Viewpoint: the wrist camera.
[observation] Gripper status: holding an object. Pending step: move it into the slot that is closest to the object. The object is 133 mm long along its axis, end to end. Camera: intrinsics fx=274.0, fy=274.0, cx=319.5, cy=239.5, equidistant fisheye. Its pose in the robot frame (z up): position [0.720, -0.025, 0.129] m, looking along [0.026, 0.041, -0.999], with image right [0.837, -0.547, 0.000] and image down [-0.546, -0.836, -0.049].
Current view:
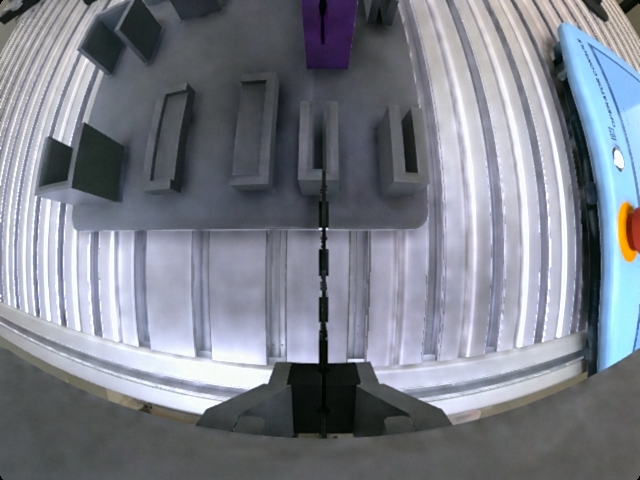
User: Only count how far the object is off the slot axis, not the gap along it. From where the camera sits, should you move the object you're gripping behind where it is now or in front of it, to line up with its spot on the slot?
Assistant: In front
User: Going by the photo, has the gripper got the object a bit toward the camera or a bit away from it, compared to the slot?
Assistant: A bit away from the camera, 3 mm.
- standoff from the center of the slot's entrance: 73 mm
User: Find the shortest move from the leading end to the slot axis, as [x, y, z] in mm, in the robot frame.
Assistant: [0.1, 0.0, 2.7]
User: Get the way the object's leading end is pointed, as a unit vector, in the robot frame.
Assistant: [0.54, 0.84, 0.03]
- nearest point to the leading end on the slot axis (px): (323, 178)
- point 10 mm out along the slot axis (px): (322, 37)
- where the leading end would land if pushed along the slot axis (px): (322, 26)
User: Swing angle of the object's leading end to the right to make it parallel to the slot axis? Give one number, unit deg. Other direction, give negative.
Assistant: 0
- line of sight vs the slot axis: 42°
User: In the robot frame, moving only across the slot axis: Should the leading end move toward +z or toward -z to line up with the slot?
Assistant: +z
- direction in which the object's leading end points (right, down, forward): [-0.01, -1.00, 0.02]
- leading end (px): (323, 180)
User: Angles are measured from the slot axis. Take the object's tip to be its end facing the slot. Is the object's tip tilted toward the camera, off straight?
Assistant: Yes.
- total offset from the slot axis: 3 mm
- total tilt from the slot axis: 2°
